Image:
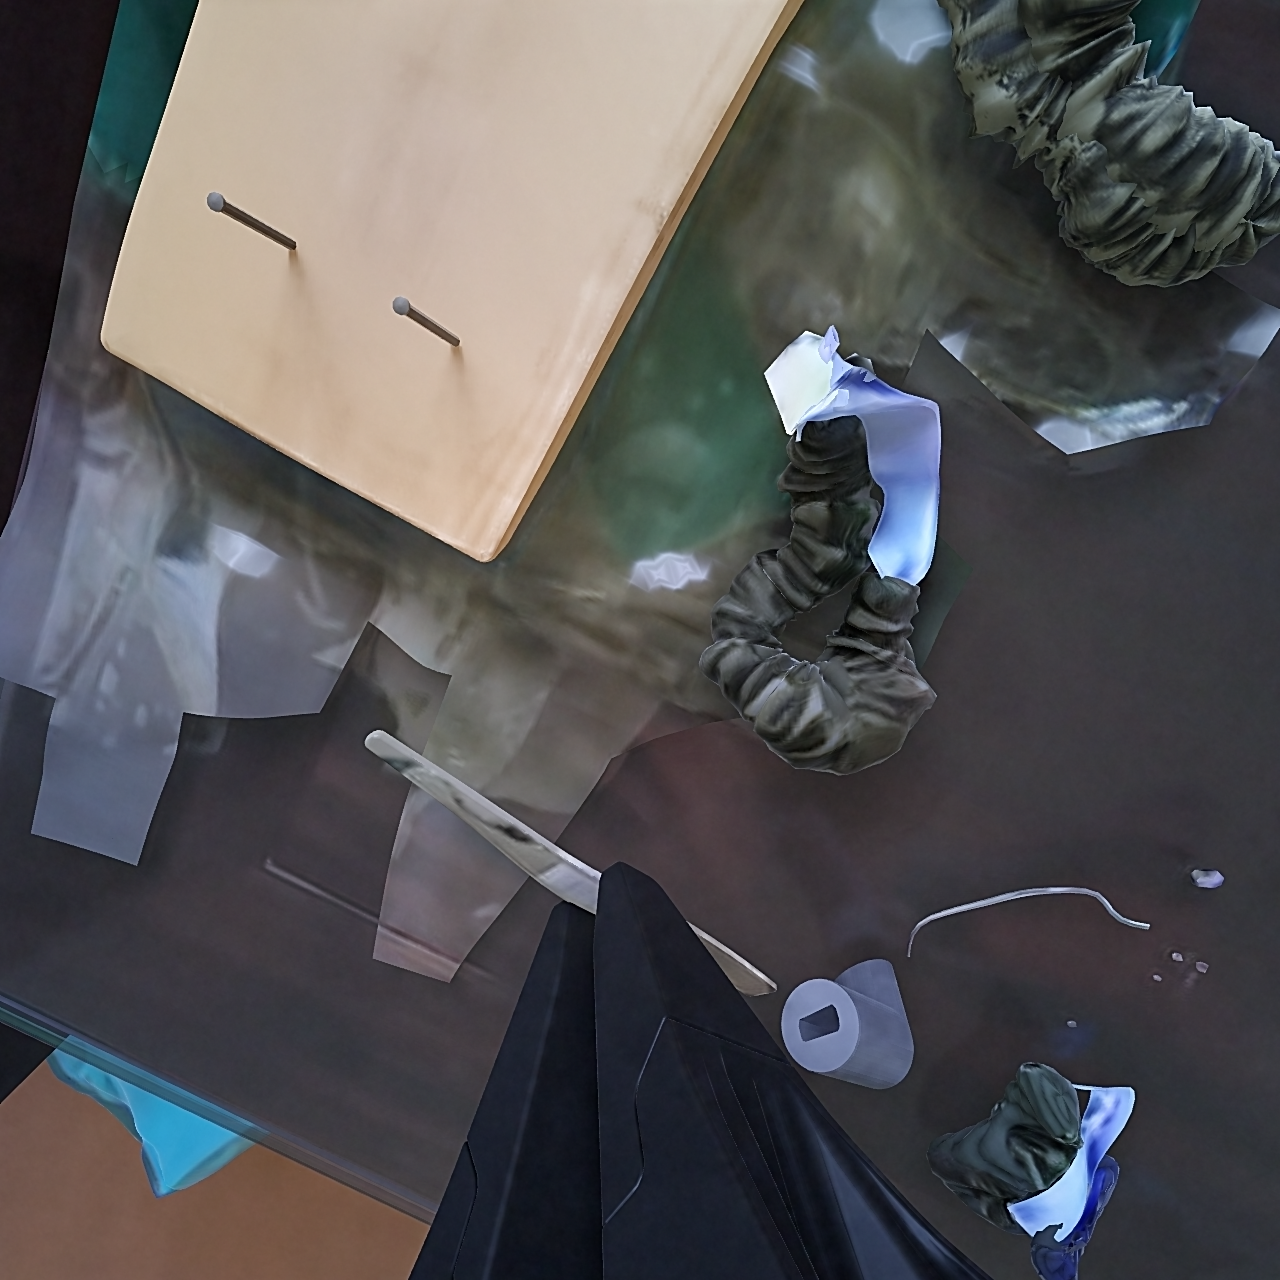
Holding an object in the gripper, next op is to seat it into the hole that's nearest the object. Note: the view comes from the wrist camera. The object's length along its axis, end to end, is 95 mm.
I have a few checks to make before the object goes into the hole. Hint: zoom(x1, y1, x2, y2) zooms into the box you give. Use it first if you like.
zoom(660, 880, 860, 1080)
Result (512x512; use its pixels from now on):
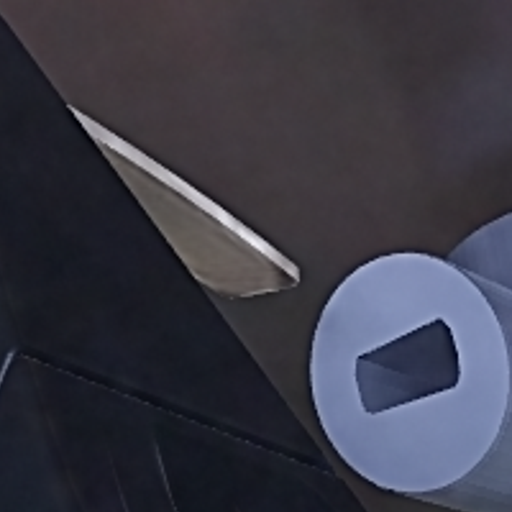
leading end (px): (273, 286)
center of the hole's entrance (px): (406, 369)
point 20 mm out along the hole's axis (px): (275, 322)
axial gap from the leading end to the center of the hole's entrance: 13 mm
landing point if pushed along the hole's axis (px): (353, 317)
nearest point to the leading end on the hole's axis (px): (327, 340)

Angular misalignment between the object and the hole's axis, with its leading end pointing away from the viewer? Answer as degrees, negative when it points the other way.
-5

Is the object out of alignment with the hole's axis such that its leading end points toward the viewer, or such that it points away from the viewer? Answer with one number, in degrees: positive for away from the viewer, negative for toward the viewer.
-5

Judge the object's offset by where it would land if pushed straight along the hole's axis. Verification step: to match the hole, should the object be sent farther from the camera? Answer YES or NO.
NO

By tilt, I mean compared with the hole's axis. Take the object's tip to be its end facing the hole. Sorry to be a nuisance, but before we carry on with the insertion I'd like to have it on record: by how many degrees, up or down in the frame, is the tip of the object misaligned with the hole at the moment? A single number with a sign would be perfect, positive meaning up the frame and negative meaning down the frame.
-7°
